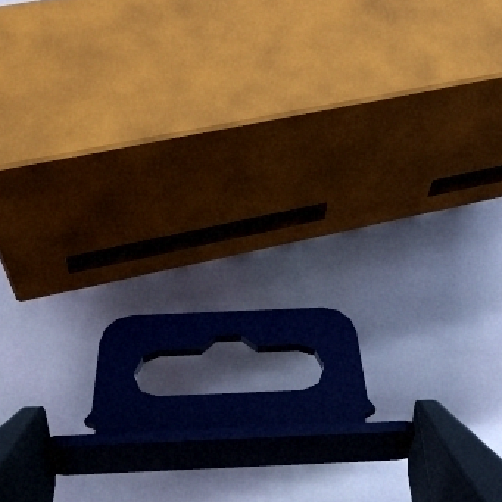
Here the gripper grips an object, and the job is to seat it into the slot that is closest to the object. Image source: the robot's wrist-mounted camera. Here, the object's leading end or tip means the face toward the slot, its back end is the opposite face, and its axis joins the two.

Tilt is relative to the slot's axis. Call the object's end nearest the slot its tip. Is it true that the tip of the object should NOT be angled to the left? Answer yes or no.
no
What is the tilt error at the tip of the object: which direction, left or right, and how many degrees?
Right, 13°
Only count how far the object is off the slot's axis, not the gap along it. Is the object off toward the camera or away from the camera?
away from the camera
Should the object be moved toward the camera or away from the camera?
toward the camera
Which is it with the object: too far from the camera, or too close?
Too far from the camera, 7.7 mm.
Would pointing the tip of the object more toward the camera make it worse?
No
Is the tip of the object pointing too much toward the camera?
No
